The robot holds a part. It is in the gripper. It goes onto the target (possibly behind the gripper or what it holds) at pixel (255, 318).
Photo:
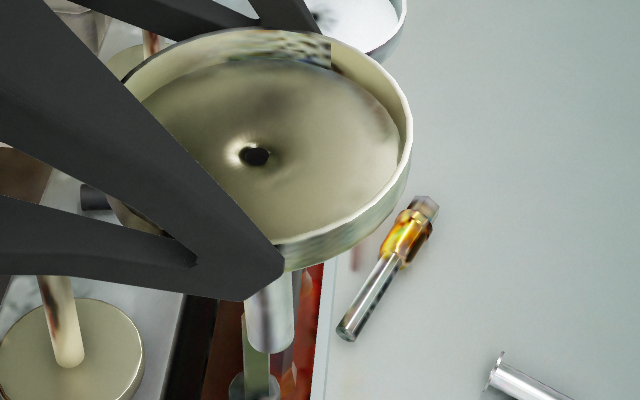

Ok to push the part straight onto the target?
Not yet. Swing the part's upper end 5° right, pivoting on its lower end. Shift the part 0.44 cm left and 1.02 cm farther from the camera. Then slide it straight on.
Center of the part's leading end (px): (270, 333)
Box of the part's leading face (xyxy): [247, 314, 294, 353]
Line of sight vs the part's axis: 34°
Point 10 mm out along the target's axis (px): (256, 297)
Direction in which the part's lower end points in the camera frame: [0.01, 0.67, 0.74]
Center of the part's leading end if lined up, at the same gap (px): (256, 301)
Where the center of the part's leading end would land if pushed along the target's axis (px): (269, 351)
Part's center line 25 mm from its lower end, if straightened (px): (275, 276)
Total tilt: 5°
